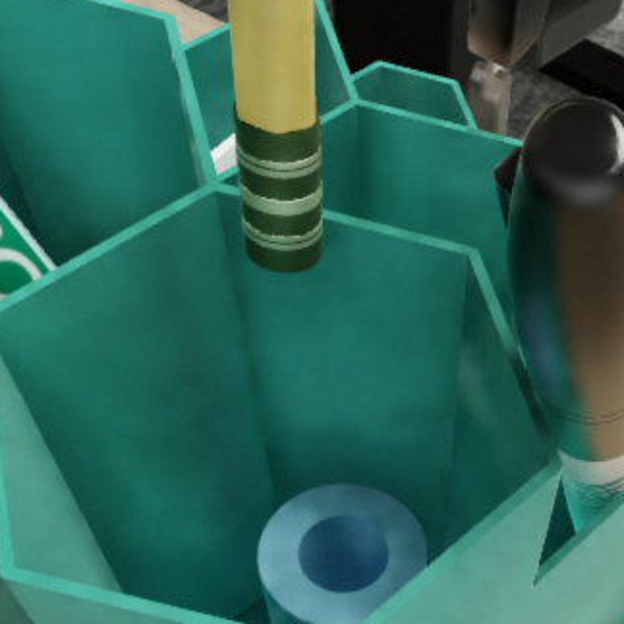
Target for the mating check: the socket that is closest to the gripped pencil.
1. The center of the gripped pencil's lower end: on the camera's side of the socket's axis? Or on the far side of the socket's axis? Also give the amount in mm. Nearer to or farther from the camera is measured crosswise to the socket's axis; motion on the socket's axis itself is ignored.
7.4 mm to the far side

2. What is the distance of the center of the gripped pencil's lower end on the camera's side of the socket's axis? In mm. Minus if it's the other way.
-7.4

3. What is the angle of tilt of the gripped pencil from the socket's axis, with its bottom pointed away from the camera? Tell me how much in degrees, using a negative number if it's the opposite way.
-8

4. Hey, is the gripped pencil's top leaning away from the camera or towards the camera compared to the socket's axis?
away

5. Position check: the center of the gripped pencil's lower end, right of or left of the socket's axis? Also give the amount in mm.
3.0 mm left

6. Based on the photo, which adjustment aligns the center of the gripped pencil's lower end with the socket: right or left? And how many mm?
3.0 mm right

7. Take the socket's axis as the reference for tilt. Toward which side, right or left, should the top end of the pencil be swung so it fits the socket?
left

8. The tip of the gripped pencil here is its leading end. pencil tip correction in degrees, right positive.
4

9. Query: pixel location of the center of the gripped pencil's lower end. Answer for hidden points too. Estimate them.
(283, 252)

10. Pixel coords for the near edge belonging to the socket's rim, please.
(348, 592)

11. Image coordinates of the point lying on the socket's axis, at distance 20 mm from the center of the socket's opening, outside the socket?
(336, 472)

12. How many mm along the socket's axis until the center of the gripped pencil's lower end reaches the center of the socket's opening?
49.2 mm

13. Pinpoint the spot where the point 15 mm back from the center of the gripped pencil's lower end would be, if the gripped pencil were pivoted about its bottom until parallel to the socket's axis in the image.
(266, 122)

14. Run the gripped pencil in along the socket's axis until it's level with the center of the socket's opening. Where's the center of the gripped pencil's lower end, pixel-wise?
(318, 512)
